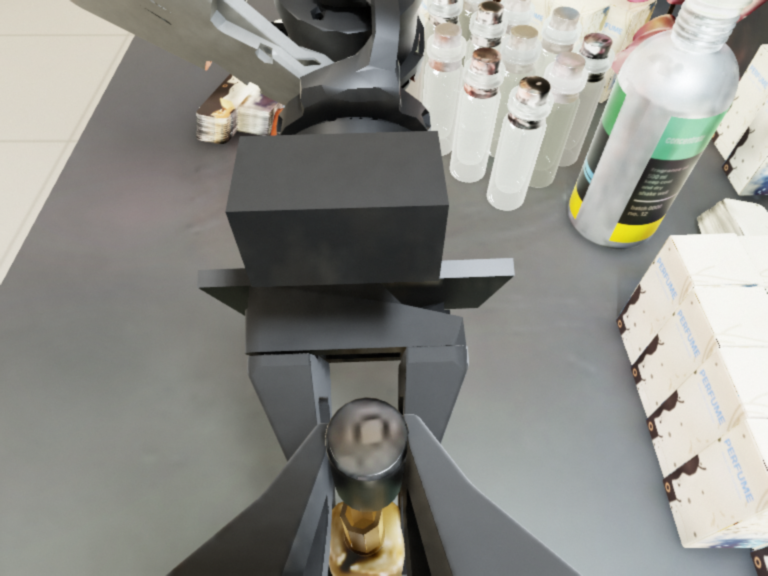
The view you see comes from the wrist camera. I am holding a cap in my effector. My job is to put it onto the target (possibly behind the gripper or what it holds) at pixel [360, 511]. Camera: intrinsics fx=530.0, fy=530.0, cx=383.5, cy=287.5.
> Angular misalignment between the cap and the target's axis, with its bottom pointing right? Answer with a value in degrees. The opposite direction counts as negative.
-1
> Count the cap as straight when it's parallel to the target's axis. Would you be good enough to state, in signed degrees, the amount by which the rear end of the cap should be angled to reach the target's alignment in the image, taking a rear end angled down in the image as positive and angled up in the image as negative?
-3°
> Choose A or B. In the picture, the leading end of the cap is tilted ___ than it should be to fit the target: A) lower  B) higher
B
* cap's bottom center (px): [368, 476]
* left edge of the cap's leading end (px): [334, 476]
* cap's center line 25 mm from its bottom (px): [367, 443]
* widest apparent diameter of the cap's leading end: 71 px
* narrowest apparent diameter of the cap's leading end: 68 px
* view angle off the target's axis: 14°
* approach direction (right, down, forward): [0.00, 0.60, 0.80]
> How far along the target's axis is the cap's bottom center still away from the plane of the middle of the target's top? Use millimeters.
Unclear when looking along the axis: about 28 to 45 mm. A look from the side would settle it.
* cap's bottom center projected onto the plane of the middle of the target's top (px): [371, 513]
